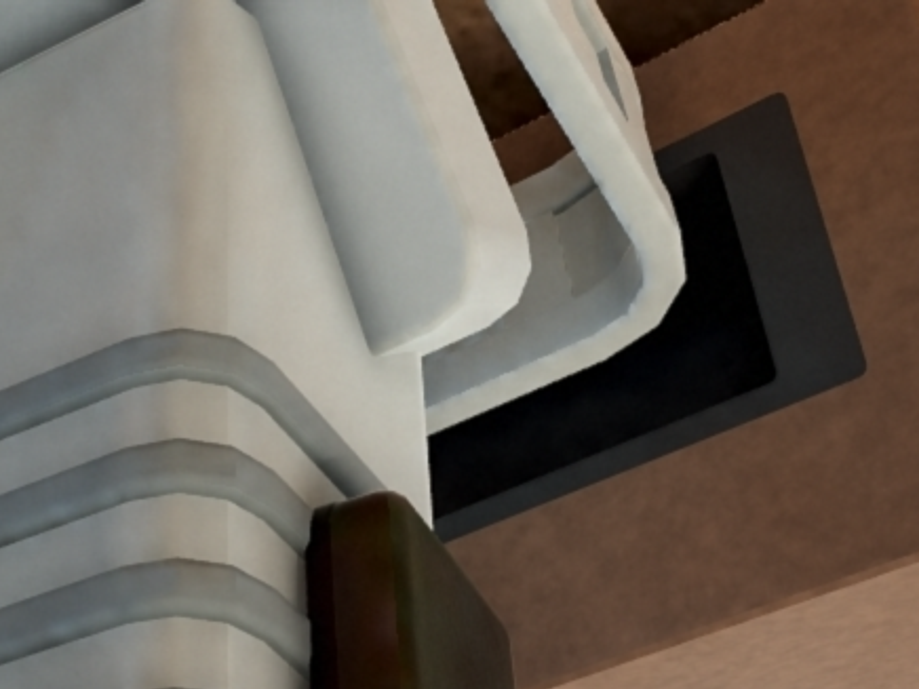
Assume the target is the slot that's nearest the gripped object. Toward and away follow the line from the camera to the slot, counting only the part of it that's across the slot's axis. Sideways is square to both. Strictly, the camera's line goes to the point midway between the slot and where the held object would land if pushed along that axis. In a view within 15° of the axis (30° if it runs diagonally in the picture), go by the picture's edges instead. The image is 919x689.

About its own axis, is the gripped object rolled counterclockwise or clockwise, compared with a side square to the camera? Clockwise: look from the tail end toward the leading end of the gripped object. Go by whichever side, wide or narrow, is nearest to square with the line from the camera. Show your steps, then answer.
Across its leading end, its midline runs from (162, 462) to (632, 250)
Square to the camera, that would run from (183, 530) to (594, 187)
So it's rolled about 22° clockwise
=> clockwise
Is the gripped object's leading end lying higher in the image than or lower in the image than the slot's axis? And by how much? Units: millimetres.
0.9 mm higher
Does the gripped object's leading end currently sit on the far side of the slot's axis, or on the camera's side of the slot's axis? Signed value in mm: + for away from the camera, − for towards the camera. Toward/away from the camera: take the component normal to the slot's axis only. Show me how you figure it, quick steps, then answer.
Leading end at (384, 362), slot at (428, 402)
Gap along the axis ≈ 5.2 mm
Pushed straight in, it lands at (407, 378)
Its miss has a component of 30.4 px away from the camera
Scale that way ≈ 6.73 px/mm
Offset = 30.4 / 6.73 = 4.5 mm
=> +4.5
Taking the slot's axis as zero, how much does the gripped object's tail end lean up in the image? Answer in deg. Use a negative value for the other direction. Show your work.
Leading end at (384, 362)
50 mm back along its center line: (150, 78)
If it were straight, that would be at (114, 173)
The difference has a component of 99.5 px up in the image
At about 10.52 px/mm, that's 99.5 / 10.52 = 9.5 mm
Its tail end leans asin(9.5 / 50) = 11° that way, so its leading end points down in the image
=> +11
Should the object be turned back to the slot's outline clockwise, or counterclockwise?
clockwise
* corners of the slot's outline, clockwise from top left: (150, 421), (714, 149), (778, 379), (175, 626)
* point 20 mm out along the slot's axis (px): (335, 338)
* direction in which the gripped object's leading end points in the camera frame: [0.53, 0.46, 0.71]
